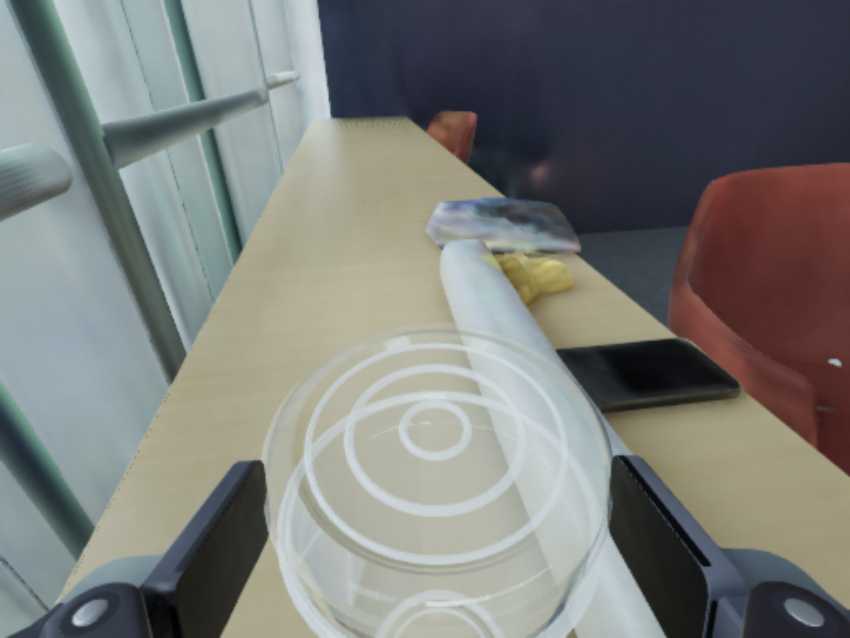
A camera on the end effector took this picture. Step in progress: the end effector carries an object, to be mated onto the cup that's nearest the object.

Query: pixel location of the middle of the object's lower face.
x=435, y=445
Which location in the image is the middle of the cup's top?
x=438, y=490
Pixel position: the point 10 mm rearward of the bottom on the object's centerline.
x=435, y=423
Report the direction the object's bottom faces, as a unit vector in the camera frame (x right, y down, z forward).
[0.02, 0.79, 0.61]
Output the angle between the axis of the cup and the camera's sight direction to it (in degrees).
38
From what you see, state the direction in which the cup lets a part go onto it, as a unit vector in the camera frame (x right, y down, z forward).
[0.02, 0.86, 0.51]
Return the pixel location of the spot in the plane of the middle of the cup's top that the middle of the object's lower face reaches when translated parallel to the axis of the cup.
x=436, y=477
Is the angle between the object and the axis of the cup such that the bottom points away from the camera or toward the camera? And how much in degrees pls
7° away
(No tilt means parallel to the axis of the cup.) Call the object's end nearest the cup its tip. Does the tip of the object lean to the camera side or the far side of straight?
It leans to the far side, by 7°.
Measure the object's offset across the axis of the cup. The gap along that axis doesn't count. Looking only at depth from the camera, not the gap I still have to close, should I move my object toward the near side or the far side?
Toward the near side.
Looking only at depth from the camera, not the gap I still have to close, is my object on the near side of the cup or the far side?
It's on the far side.
